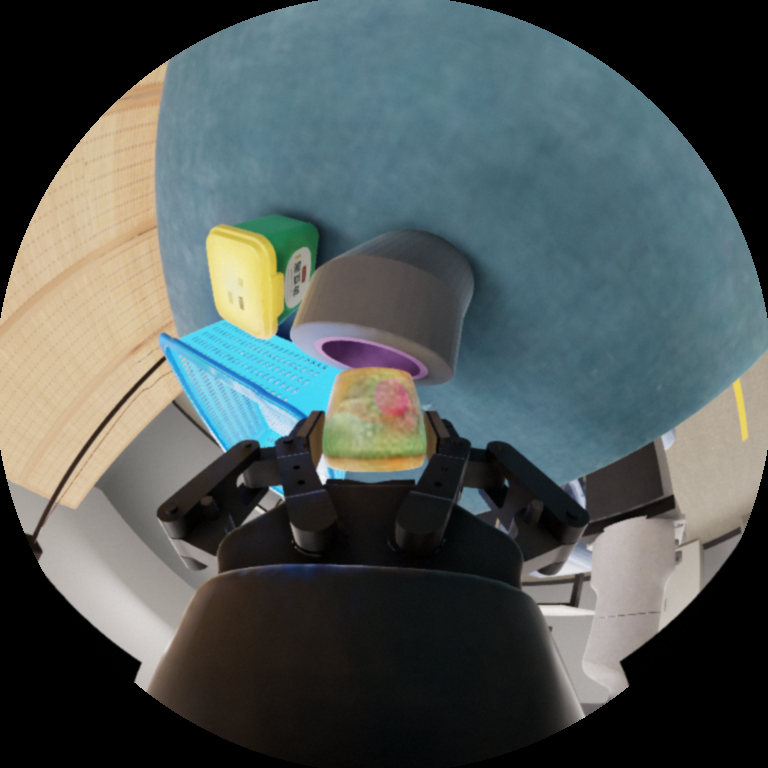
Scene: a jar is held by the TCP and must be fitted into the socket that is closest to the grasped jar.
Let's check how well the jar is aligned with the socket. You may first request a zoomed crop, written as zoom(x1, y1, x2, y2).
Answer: zoom(300, 290, 480, 470)
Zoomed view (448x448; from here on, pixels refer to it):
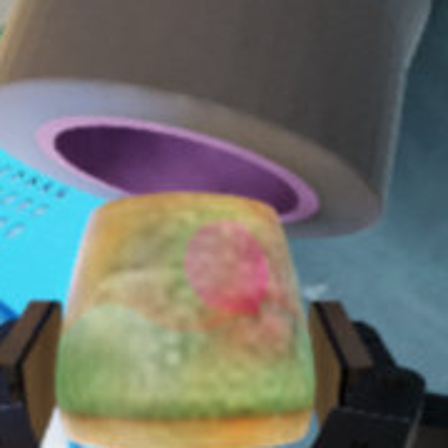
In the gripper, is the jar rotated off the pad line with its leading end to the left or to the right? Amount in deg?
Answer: Left, 1°
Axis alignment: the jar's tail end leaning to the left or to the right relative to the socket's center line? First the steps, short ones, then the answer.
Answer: Leading end at (183, 213)
50 mm back along its center line: (185, 424)
If it were straight, that would be at (132, 418)
The difference has a component of 52.9 px to the right
At about 4.32 px/mm, that's 52.9 / 4.32 = 12.2 mm
Its tail end leans asin(12.2 / 50) = 14° that way, so its leading end points to the left
=> Right
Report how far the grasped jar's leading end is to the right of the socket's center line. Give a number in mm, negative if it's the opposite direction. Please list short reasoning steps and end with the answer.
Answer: Leading end at (183, 213), socket at (175, 177)
Gap along the axis ≈ 7.4 mm
Pushed straight in, it lands at (191, 184)
Its miss has a component of 17.3 px to the right
Scale that way ≈ 4.17 px/mm
Offset = 17.3 / 4.17 = 4.1 mm
=> 4.1
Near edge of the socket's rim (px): (183, 137)
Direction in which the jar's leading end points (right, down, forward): [-0.01, -0.98, 0.18]
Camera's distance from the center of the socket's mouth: 15.9 cm
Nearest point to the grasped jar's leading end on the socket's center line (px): (167, 206)
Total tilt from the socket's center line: 14°
